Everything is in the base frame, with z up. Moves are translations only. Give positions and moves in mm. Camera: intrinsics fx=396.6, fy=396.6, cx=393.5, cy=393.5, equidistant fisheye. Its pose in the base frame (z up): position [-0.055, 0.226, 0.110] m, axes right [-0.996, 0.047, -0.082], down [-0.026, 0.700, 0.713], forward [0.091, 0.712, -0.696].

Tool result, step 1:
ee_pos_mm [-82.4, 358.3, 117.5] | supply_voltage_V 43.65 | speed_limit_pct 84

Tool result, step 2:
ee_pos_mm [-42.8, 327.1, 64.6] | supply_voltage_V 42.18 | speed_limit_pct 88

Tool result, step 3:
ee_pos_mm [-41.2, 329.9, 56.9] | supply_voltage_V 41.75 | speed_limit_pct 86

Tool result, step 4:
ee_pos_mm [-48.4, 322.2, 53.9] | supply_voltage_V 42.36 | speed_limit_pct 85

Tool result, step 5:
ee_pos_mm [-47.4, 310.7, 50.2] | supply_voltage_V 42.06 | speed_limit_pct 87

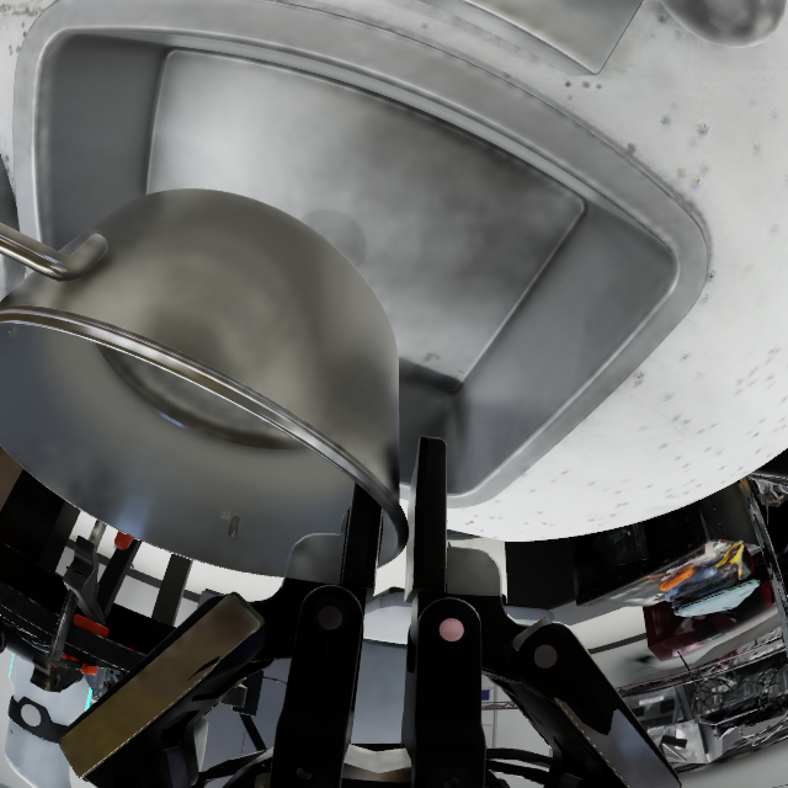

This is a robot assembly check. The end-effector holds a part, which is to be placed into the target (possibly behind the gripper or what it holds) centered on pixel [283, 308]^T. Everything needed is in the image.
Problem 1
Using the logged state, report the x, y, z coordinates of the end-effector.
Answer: [-47.4, 310.7, 50.2]
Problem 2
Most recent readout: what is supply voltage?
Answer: 42.06 V
